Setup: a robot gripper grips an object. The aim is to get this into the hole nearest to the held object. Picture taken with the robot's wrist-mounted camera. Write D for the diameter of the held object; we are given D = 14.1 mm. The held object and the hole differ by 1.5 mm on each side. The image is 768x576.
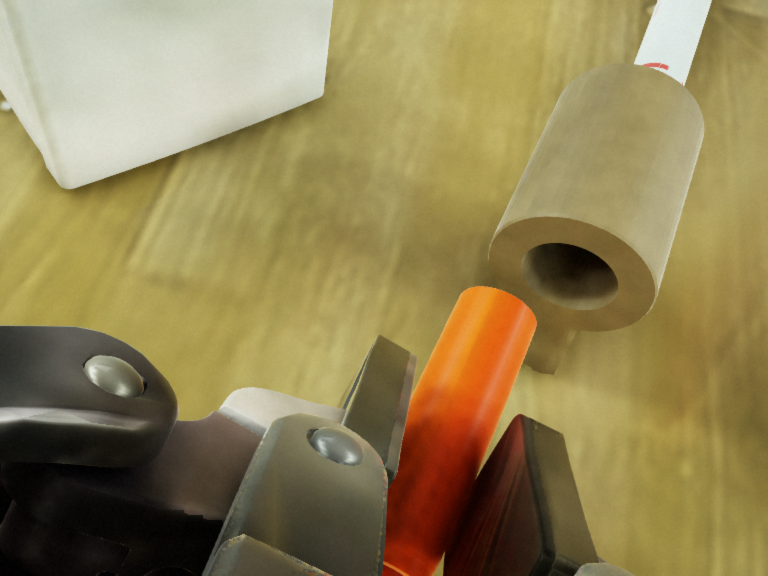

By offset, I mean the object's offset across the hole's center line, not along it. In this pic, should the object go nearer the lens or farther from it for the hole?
Nearer
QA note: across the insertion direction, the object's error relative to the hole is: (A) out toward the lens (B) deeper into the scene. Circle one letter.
B
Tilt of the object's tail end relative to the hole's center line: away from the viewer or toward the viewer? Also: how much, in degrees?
4° away
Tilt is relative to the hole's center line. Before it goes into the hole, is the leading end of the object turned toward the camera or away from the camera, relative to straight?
toward
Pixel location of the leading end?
[497, 311]
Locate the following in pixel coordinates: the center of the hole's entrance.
[568, 277]
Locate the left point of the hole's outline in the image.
[522, 259]
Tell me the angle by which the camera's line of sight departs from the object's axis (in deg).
59
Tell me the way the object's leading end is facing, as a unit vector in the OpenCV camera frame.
[0.42, -0.77, 0.49]
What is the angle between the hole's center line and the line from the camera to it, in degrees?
51
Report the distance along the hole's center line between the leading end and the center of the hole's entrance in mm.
10.8 mm
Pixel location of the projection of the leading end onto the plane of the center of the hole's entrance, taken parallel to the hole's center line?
[517, 266]
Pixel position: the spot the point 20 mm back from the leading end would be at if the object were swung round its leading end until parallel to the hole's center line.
[455, 407]
